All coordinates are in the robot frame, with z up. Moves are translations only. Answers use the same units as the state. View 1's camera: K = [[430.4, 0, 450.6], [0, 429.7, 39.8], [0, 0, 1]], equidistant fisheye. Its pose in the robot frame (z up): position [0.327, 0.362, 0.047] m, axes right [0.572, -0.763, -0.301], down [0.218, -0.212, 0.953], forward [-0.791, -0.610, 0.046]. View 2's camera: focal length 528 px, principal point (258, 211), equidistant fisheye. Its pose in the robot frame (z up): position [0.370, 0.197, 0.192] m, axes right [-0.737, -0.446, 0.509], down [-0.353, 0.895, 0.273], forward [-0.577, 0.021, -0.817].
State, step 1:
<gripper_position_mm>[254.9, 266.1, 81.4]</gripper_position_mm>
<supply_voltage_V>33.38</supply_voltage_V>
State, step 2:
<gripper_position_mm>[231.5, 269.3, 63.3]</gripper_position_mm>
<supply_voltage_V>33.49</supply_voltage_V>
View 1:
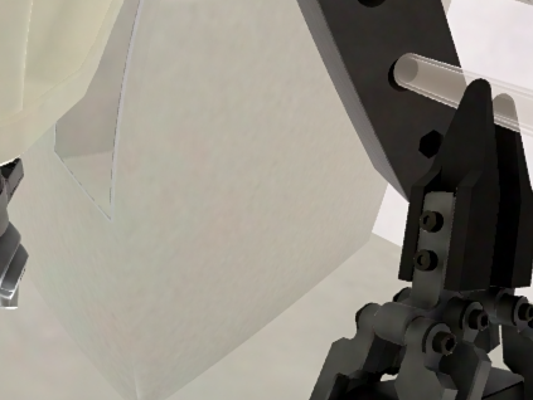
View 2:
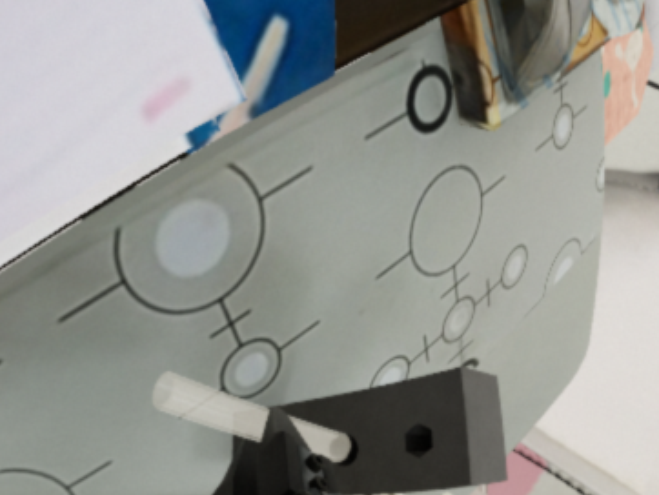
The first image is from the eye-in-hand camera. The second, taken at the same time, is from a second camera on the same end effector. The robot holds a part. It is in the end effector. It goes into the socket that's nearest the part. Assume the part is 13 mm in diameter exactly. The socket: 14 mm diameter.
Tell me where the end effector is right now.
[231.5, 269.3, 63.3]
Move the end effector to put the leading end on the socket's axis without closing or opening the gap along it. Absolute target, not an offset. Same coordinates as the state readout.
[231.5, 269.0, 65.4]
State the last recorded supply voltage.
33.49 V
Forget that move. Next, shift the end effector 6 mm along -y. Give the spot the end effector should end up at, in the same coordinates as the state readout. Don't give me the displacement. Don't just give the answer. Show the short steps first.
Now at [231.5, 269.3, 63.3]
Move by [0.0, -6.0, 0.0]
x: 231.5 + 0.0 = 231.5
y: 269.3 - 6.0 = 263.3
z: 63.3 + 0.0 = 63.3
=> [231.5, 263.3, 63.3]
